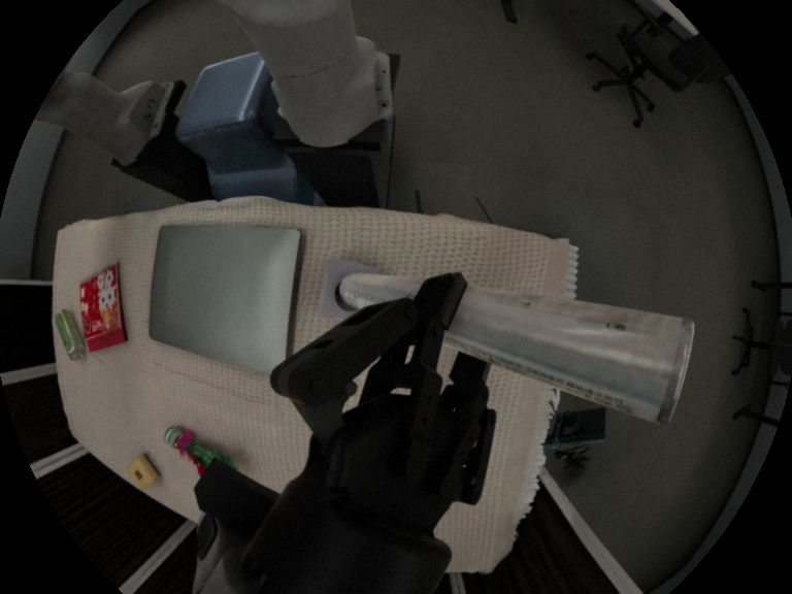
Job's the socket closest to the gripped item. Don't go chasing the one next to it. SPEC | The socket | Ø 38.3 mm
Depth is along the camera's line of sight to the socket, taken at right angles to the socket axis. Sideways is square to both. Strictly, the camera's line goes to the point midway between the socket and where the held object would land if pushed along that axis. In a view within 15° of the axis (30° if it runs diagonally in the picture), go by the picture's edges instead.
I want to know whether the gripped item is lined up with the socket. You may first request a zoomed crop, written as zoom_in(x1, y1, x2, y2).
zoom_in(300, 240, 410, 350)
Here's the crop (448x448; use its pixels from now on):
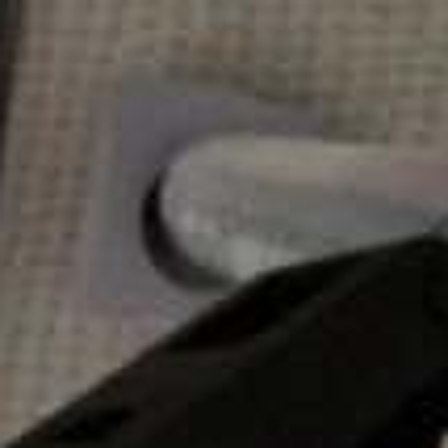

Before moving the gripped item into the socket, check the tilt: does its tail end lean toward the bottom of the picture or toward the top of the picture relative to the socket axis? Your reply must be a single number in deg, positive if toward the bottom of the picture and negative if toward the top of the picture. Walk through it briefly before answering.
Leading end at [220, 199]
50 mm back along its center line: [293, 218]
If it were straight, that would be at [291, 165]
The difference has a component of 49.3 px toward the bottom of the picture
At about 4.15 px/mm, that's 49.3 / 4.15 = 11.9 mm
Its tail end leans asin(11.9 / 50) = 14° that way, so its leading end points toward the top of the picture
Answer: 14

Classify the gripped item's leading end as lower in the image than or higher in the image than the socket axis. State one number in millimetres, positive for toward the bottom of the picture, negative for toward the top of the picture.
-4.9

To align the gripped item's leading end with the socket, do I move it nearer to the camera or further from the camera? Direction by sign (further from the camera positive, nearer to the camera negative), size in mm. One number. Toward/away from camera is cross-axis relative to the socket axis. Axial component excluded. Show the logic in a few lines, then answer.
Leading end at [220, 199], socket at [204, 225]
Gap along the axis ≈ 8.4 mm
Pushed straight in, it lands at [210, 204]
Its miss has a component of 14.2 px further from the camera
Scale that way ≈ 3.22 px/mm
Offset = 14.2 / 3.22 = 4.4 mm
Answer: -4.4

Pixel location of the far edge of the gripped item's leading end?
[276, 175]

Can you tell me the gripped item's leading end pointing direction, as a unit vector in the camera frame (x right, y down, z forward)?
[-0.49, -0.12, 0.87]
